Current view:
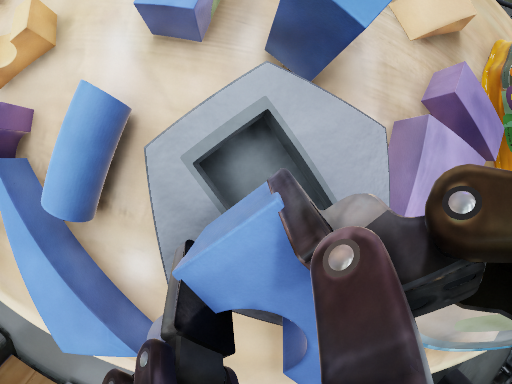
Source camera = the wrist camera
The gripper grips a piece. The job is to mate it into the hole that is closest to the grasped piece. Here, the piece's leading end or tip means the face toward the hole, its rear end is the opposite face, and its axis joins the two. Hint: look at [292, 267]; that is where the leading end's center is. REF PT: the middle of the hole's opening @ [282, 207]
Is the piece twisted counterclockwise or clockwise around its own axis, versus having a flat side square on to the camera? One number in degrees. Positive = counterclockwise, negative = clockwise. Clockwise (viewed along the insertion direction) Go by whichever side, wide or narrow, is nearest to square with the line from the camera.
28

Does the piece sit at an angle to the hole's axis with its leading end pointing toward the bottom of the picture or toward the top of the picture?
up

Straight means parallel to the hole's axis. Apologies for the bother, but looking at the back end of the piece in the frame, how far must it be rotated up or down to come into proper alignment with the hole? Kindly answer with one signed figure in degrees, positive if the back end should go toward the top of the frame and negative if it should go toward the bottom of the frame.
+6°

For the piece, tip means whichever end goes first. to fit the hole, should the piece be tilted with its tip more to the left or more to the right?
left

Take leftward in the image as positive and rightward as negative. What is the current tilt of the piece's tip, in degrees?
-10°

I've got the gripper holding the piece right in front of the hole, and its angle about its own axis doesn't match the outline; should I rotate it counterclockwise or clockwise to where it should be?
Rotate it 2° clockwise.

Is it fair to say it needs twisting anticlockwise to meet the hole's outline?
No

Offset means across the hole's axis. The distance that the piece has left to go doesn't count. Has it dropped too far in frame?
Yes

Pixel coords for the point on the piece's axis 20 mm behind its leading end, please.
[295, 294]

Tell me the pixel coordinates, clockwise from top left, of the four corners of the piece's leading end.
[204, 226], [277, 173], [364, 296], [301, 331]

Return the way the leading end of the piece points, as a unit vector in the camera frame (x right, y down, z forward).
[0.08, -0.23, 0.97]

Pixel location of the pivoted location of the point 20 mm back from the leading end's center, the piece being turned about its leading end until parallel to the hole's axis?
[305, 289]

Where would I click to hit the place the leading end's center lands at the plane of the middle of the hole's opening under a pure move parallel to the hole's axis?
[289, 262]
